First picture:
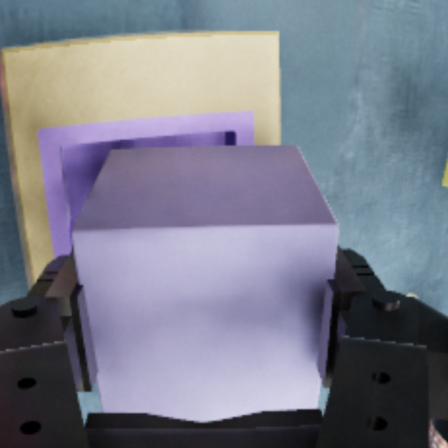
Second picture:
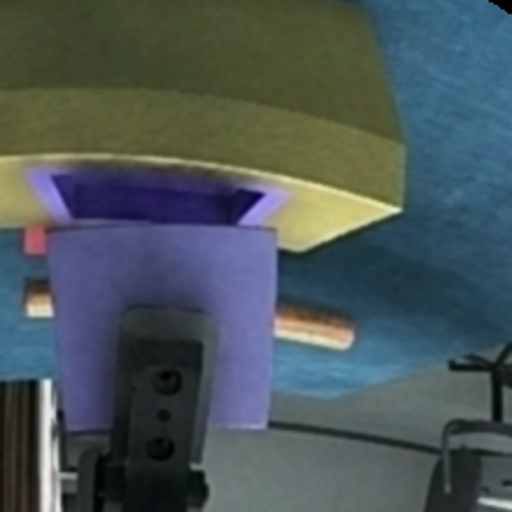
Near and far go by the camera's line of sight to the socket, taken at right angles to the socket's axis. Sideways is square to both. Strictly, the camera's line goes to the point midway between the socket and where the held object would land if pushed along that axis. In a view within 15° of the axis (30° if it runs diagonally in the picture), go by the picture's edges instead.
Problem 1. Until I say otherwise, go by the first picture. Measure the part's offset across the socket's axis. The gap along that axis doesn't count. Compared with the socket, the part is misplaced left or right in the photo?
Right
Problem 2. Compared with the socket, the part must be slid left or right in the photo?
Left
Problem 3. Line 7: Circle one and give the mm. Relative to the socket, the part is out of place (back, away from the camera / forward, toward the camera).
Back, away from the camera, 5.8 mm
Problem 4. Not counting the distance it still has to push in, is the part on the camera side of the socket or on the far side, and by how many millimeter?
On the far side, 5.8 mm.
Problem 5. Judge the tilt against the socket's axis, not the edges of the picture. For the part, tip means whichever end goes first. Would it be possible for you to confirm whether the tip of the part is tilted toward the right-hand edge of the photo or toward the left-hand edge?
It is tilted toward the right-hand edge.
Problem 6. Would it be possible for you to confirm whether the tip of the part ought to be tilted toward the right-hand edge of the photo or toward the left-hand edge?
It ought to be tilted toward the left-hand edge.
